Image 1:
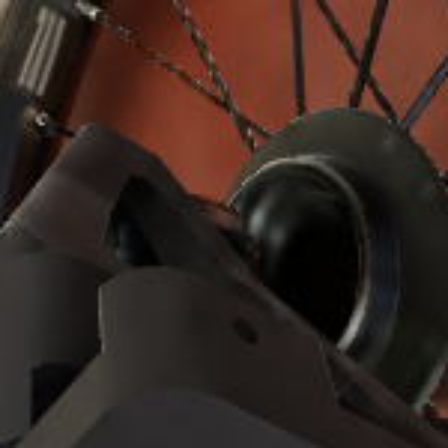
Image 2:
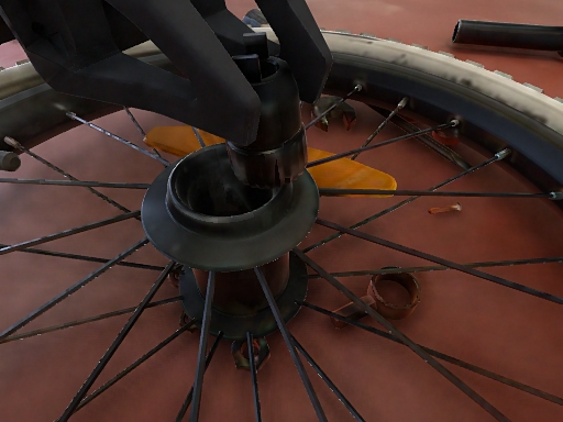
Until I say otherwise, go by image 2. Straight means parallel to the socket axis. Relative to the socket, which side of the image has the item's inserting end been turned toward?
Right
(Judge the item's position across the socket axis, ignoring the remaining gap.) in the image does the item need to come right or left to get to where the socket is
left
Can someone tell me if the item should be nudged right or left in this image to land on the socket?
It should be nudged left.
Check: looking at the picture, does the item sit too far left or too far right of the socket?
Too far right
